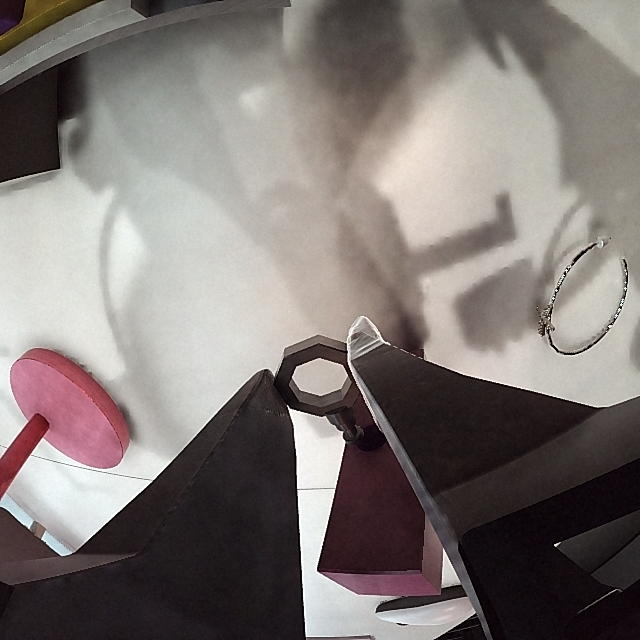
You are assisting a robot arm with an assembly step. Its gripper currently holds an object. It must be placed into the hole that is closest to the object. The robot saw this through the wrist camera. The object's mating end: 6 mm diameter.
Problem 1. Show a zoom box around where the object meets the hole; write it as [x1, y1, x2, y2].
[300, 330, 430, 460]
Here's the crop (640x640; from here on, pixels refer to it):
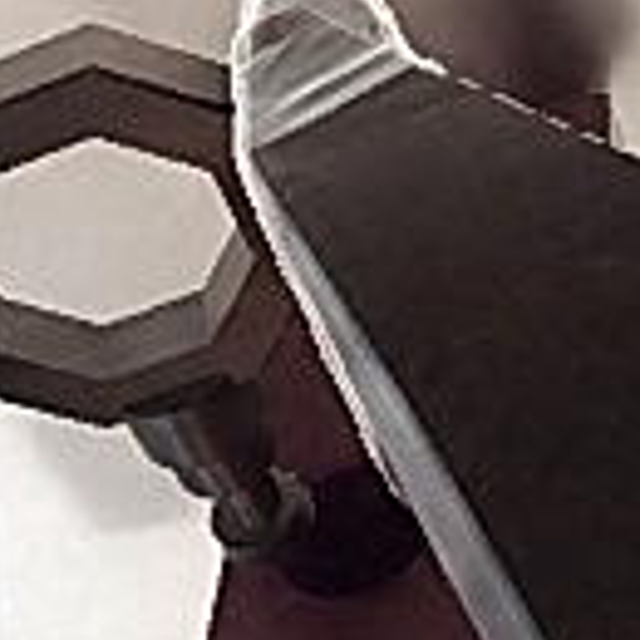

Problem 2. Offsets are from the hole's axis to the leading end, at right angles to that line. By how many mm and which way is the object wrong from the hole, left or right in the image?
4.3 mm left

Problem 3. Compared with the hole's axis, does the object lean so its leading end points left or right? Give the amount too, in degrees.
1 degree left

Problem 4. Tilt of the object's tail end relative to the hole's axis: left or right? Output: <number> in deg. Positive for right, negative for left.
1
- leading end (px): (281, 548)
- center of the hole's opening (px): (353, 529)
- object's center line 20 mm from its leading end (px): (147, 321)
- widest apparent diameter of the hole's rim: 169 px
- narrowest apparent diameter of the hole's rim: 121 px
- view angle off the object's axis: 43 degrees
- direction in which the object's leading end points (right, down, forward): [0.41, 0.81, 0.42]
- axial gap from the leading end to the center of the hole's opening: 2.0 mm
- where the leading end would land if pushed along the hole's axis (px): (293, 567)
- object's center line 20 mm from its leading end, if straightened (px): (141, 323)
